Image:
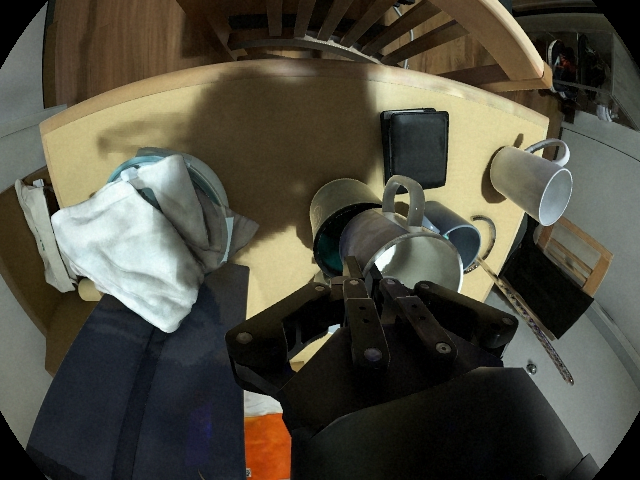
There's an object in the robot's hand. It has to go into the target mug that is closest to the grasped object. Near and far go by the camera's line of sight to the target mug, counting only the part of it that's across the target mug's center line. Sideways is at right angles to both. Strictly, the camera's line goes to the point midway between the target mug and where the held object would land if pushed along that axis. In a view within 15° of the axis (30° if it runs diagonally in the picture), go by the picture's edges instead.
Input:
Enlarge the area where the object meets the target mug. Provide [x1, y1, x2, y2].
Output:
[250, 90, 520, 360]
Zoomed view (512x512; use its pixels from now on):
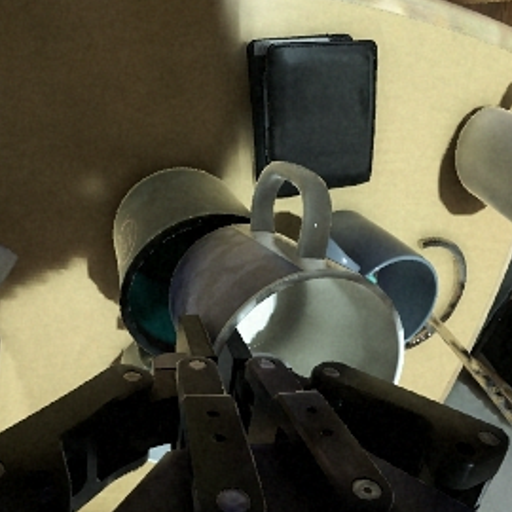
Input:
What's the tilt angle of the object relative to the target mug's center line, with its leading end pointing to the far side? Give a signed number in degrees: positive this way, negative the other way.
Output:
15
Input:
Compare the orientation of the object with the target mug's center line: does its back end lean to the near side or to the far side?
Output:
near side
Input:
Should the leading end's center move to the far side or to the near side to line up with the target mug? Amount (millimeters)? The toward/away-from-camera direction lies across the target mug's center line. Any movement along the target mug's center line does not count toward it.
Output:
far side, 10.5 mm
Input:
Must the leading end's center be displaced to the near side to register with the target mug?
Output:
no
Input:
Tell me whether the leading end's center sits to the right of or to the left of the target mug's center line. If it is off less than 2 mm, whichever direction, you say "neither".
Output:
right
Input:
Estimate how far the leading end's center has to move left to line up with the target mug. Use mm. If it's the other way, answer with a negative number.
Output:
14.8
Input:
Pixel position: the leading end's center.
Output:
(239, 295)
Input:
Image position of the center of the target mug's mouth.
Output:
(210, 298)
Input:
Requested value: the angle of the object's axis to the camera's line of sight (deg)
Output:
25°
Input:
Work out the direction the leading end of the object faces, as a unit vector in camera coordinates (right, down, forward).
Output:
[-0.07, -0.29, 0.96]
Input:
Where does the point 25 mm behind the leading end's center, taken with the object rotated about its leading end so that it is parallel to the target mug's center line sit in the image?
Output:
(255, 324)
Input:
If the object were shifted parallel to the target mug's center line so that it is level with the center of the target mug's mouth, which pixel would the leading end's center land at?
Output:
(227, 273)
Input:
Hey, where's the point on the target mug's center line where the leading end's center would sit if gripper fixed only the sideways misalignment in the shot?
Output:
(221, 321)
